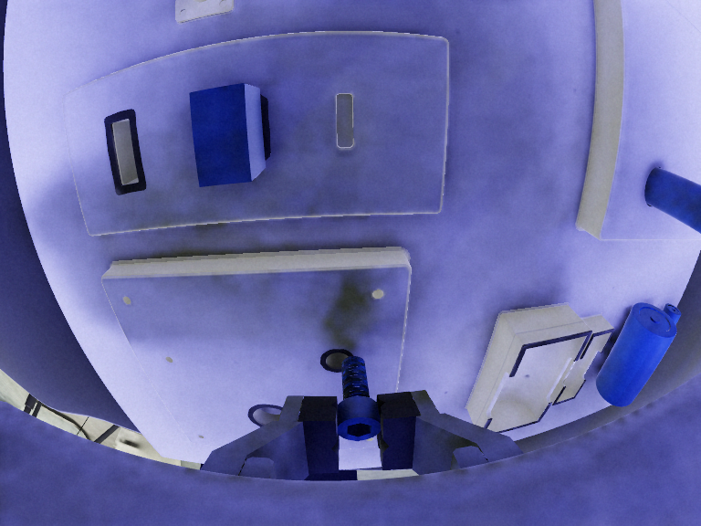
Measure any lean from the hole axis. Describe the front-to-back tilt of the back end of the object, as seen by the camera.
Leaning toward the camera

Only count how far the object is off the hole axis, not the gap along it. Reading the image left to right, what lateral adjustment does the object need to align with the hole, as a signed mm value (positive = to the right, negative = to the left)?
-5.4 mm

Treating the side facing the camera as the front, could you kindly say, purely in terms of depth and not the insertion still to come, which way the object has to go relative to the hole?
Toward the back

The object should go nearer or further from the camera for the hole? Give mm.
Further, 3.4 mm.

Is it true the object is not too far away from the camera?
Yes
